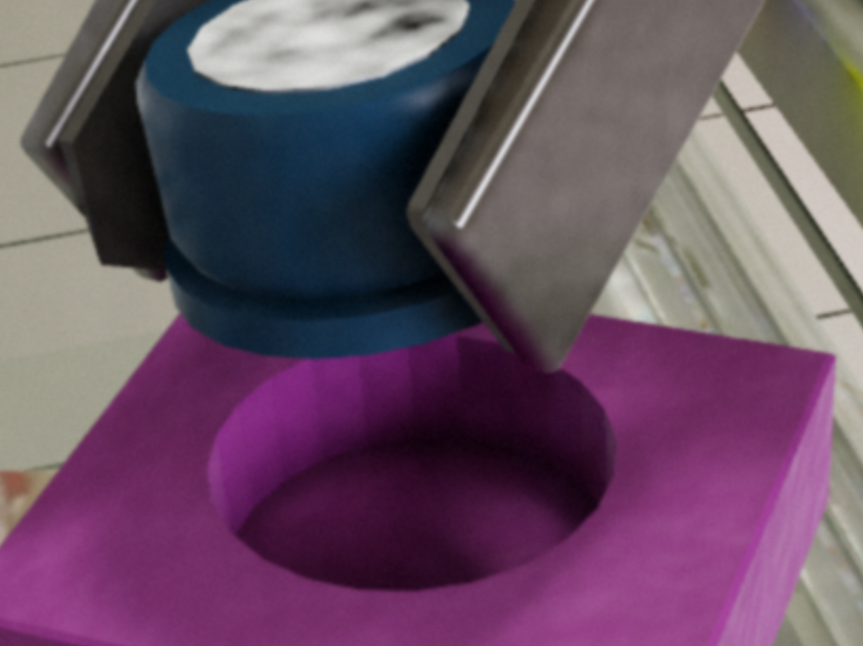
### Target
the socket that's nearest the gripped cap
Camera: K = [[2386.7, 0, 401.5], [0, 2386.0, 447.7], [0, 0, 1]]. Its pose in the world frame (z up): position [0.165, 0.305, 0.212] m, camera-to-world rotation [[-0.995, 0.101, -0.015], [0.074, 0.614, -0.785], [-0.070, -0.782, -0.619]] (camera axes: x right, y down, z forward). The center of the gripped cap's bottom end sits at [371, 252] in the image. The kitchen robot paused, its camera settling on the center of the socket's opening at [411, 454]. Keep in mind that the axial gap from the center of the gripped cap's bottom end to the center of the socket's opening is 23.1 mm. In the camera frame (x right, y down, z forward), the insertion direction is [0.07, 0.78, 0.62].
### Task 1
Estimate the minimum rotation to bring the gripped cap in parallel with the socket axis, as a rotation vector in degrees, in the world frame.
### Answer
[-6, -5, 0]

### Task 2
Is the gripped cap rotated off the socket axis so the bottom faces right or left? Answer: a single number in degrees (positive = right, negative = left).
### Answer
+5.0

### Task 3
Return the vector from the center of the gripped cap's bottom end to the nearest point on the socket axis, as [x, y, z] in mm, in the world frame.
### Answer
[-2.2, 4.9, 0.0]

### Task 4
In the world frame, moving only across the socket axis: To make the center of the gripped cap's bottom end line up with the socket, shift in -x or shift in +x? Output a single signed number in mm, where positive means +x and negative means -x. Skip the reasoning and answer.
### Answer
-2.2

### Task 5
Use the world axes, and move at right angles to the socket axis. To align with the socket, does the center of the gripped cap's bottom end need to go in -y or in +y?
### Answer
+y

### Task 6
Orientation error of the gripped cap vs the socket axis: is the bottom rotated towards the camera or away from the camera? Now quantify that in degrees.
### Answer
Towards, 6.1 degrees

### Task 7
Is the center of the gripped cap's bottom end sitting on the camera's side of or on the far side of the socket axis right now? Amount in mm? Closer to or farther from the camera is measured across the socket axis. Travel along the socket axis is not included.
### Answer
Far side, 4.9 mm

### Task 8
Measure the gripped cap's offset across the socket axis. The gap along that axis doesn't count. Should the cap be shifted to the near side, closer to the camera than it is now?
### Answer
Yes
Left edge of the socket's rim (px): [206, 472]
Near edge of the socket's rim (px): [424, 590]
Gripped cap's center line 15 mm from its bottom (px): [346, 121]
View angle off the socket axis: 51.6 degrees
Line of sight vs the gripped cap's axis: 62.7 degrees
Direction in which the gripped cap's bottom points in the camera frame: [0.16, 0.83, 0.53]
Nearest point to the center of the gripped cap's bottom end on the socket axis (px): [395, 277]
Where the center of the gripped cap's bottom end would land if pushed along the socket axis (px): [387, 428]
